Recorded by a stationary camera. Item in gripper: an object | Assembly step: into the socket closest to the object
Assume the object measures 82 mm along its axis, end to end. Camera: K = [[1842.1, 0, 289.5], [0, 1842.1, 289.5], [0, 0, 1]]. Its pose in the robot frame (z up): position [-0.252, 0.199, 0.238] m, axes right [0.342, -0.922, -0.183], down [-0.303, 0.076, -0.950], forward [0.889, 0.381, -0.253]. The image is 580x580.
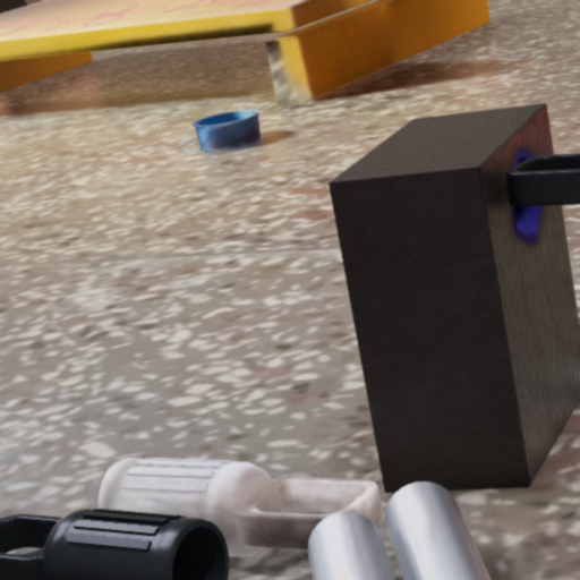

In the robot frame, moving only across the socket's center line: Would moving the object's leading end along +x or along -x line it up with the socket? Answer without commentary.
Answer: +x

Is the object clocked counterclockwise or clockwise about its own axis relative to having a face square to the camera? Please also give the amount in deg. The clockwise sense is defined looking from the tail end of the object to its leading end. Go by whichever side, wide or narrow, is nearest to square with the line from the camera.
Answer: counterclockwise, 11 deg

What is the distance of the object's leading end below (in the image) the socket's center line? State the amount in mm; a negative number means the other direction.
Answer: -4.9

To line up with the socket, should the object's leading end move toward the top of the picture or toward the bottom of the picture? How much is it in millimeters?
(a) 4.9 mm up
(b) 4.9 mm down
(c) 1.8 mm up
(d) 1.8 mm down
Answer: b

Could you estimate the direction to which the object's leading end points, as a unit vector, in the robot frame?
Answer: [0.18, 0.98, 0.01]

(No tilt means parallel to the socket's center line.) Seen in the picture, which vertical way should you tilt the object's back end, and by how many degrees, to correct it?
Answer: Up, 3°

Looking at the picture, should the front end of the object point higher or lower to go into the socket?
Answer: lower

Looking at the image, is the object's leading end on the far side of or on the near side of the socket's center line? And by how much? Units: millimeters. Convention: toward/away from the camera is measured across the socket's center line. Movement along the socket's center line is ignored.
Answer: near side, 17.9 mm

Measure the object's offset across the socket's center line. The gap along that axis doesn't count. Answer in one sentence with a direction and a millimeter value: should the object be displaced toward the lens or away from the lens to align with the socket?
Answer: It should be displaced 17.9 mm away from the lens.

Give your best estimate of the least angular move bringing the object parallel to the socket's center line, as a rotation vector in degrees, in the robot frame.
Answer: [-1, 0, 10]

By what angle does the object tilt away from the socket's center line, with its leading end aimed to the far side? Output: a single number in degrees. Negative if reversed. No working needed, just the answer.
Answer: 10

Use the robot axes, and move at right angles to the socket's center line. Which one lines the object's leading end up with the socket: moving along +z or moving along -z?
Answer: -z
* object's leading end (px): (517, 181)
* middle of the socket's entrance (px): (526, 196)
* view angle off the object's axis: 65 deg
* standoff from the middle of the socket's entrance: 2.5 mm
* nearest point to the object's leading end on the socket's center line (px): (534, 195)
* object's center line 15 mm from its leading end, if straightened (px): (566, 176)
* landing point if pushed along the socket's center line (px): (509, 181)
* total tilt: 10 deg
